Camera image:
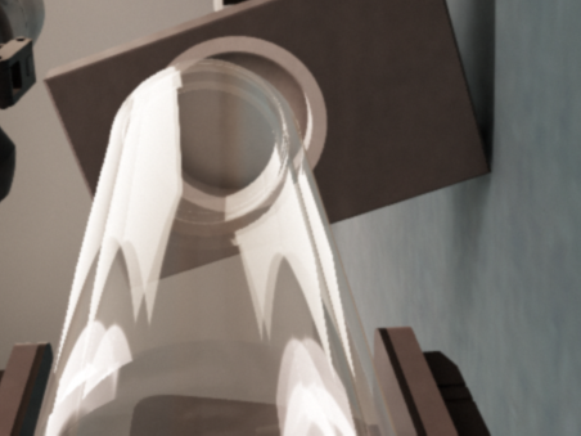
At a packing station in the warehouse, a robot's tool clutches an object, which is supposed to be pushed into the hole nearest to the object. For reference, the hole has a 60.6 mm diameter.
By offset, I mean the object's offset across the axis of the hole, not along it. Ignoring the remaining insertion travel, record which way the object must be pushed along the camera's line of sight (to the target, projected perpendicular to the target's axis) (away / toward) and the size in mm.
Away, 5.5 mm
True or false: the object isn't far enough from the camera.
True
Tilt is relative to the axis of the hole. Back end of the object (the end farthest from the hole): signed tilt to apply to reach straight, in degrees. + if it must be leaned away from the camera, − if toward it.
-4°
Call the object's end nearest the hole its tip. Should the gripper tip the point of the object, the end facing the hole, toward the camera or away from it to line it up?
Away from it
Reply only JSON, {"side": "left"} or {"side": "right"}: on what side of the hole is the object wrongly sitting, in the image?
{"side": "left"}
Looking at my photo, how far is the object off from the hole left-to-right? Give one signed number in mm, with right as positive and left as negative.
-11.8 mm
